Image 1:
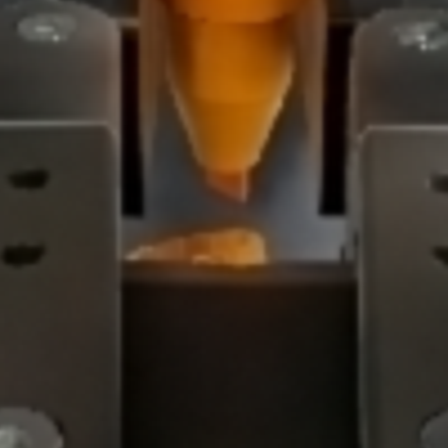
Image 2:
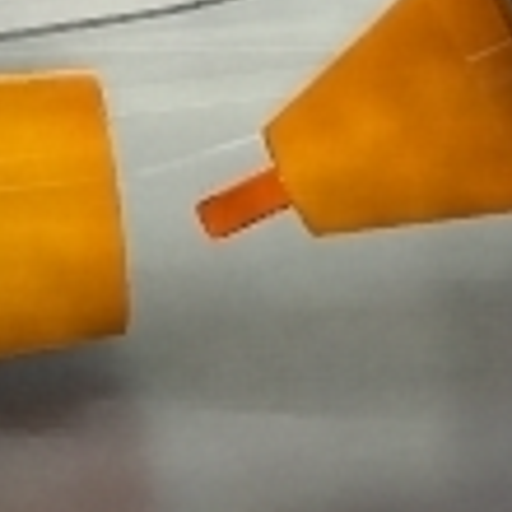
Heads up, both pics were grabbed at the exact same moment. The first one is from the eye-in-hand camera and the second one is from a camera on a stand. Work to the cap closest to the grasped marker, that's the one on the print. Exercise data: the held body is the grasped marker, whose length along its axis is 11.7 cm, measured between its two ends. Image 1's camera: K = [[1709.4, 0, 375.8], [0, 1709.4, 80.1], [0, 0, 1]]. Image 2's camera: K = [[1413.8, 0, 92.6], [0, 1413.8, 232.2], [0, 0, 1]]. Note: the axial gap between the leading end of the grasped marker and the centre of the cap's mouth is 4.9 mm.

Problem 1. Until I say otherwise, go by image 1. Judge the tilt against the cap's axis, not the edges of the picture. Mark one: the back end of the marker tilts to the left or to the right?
right
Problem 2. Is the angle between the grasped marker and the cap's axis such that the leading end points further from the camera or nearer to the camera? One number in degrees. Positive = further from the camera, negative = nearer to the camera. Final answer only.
22
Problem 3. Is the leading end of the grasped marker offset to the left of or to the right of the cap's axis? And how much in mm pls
5 mm right
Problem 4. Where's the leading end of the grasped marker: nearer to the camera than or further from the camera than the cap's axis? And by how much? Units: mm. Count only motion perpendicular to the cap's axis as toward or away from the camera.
0 mm
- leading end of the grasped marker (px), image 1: [231, 197]
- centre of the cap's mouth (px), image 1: [192, 247]
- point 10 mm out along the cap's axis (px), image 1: [178, 163]
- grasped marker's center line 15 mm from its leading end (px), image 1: [234, 82]
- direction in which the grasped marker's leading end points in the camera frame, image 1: [-0.06, 0.89, 0.44]
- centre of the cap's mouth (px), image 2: [110, 202]
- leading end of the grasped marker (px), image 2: [205, 221]
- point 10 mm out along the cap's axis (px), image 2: [273, 182]
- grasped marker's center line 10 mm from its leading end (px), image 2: [368, 144]
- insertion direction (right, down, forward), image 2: [-0.99, 0.12, -0.06]
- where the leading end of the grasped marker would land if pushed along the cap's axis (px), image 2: [120, 232]
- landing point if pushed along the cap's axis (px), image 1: [238, 238]
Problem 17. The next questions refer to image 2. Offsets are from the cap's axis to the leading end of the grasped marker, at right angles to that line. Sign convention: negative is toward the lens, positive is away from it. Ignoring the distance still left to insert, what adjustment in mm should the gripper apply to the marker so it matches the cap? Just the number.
5
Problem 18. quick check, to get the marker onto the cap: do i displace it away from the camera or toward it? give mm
away from the camera, 5 mm
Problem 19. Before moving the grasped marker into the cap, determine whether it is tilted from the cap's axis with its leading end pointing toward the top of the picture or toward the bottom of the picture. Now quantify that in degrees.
18 deg down
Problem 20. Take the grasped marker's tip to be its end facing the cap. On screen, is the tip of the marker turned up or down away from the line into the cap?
down
